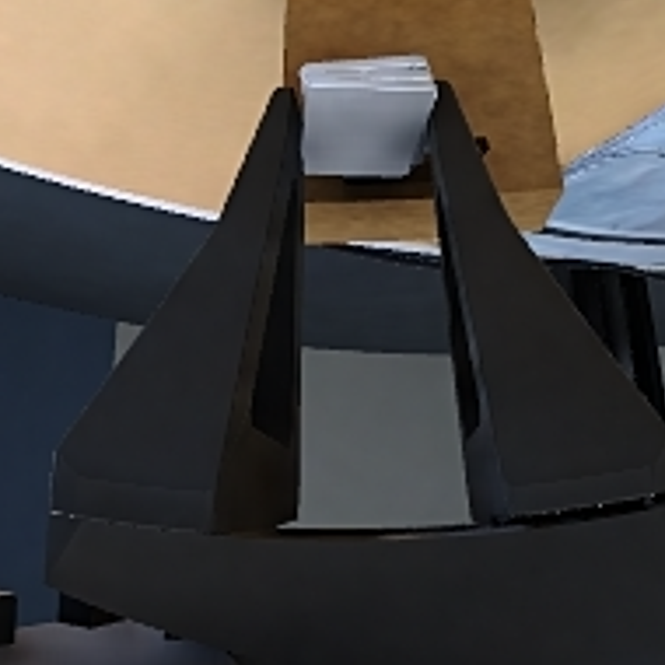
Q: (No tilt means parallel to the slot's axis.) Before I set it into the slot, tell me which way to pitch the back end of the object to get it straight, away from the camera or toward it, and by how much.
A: Toward the camera by 3°
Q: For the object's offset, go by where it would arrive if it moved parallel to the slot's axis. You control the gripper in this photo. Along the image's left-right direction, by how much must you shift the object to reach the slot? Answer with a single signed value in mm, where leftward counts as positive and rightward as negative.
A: -9.5 mm
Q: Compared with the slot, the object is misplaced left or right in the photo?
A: Left
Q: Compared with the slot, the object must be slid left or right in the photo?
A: Right
